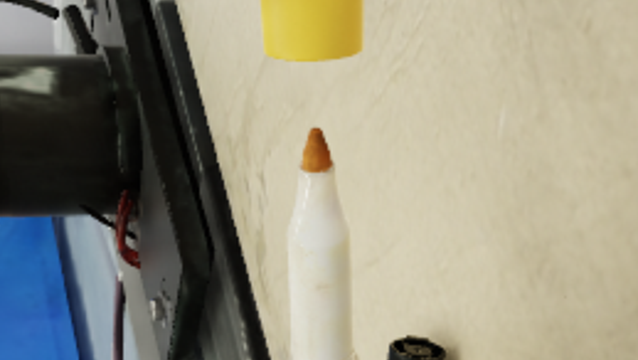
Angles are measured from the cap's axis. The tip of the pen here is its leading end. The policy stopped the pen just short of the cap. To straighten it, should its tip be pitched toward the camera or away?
Its tip should be pitched away from the camera.
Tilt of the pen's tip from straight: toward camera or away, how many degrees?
Toward, 10°
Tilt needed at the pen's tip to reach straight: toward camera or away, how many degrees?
Away, 10°
